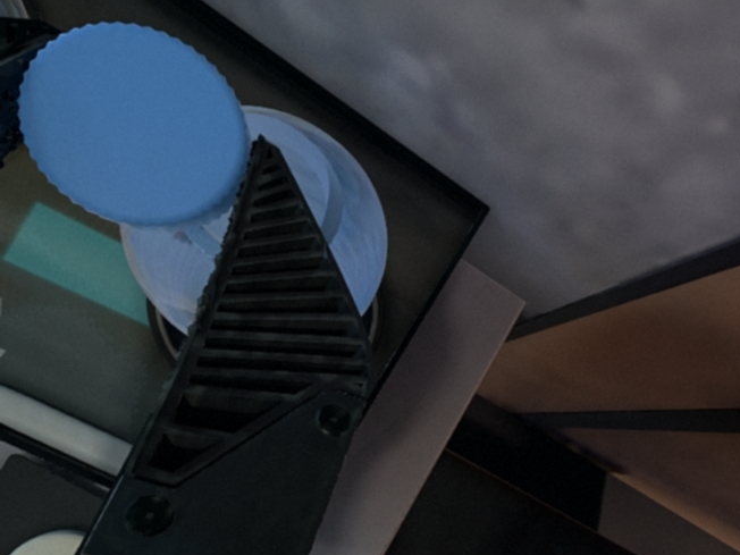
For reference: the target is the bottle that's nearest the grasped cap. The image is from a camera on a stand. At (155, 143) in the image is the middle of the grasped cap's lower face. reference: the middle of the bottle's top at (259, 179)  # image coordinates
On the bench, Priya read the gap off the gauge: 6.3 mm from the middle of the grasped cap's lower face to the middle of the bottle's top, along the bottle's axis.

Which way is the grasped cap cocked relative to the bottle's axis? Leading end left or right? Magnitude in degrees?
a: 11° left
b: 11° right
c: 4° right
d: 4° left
c

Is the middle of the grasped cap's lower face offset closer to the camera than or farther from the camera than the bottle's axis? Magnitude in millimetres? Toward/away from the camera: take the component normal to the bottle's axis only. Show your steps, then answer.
Leading end at (155, 143), bottle at (259, 179)
Gap along the axis ≈ 6.3 mm
Pushed straight on, it lands at (161, 156)
Its miss has a component of 32.7 px farther from the camera
Scale that way ≈ 5.54 px/mm
Offset = 32.7 / 5.54 = 5.9 mm
So: 5.9 mm farther

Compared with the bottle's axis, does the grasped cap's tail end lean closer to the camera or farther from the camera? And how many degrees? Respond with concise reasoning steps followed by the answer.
Leading end at (155, 143)
10 mm back along its center line: (143, 131)
If it were straight, that would be at (144, 119)
The difference has a component of 11.2 px closer to the camera
At about 6.53 px/mm, that's 11.2 / 6.53 = 1.7 mm
Its tail end leans asin(1.7 / 10) = 10° that way, so its leading end points farther from the camera
So: 10° closer

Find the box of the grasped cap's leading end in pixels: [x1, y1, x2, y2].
[46, 48, 252, 233]
